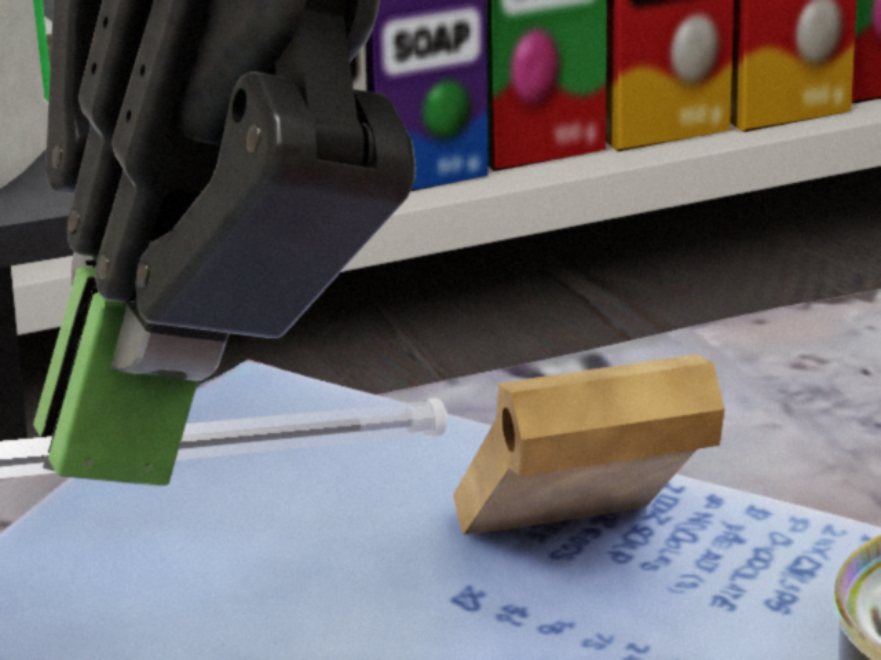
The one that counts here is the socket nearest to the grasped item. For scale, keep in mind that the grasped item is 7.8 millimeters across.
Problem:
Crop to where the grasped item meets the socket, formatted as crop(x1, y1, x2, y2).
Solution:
crop(280, 200, 570, 490)
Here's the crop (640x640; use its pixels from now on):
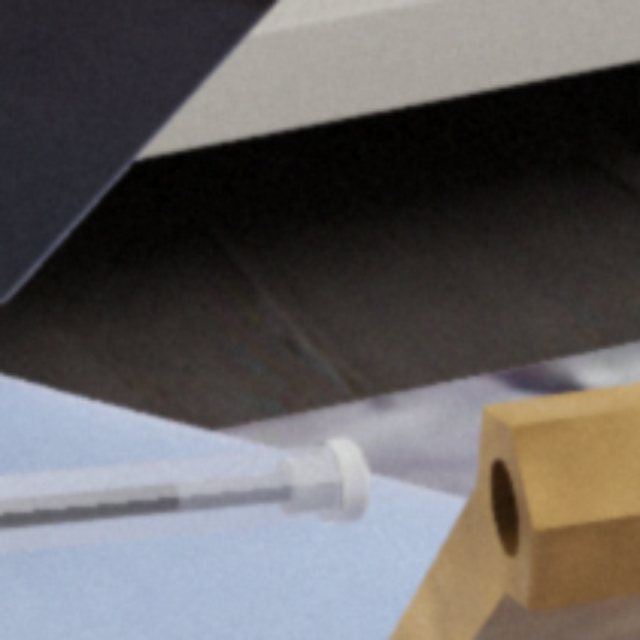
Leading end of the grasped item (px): (356, 480)
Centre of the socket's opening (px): (504, 508)
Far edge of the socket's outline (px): (492, 509)
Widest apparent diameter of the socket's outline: 102 px
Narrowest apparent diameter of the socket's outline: 25 px
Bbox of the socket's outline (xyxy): [490, 457, 519, 558]
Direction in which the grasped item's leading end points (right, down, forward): [0.92, -0.08, 0.38]
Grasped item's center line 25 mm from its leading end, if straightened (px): (90, 519)
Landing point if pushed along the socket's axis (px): (511, 457)
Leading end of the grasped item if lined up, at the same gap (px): (351, 531)

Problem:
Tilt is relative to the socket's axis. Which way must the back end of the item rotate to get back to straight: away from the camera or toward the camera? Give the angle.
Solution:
Away from the camera, 10°

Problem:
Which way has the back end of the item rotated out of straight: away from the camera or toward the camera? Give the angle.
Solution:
Toward the camera, 10°

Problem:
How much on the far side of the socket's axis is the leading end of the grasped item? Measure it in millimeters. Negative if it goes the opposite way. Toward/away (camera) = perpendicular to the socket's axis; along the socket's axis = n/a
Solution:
-5.3

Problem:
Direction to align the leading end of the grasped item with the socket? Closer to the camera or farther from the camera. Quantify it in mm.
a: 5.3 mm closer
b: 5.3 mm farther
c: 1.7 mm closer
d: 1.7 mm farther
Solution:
b

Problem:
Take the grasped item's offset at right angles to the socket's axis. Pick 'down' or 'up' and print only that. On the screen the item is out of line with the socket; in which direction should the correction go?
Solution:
down

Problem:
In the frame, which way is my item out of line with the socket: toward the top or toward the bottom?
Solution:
top
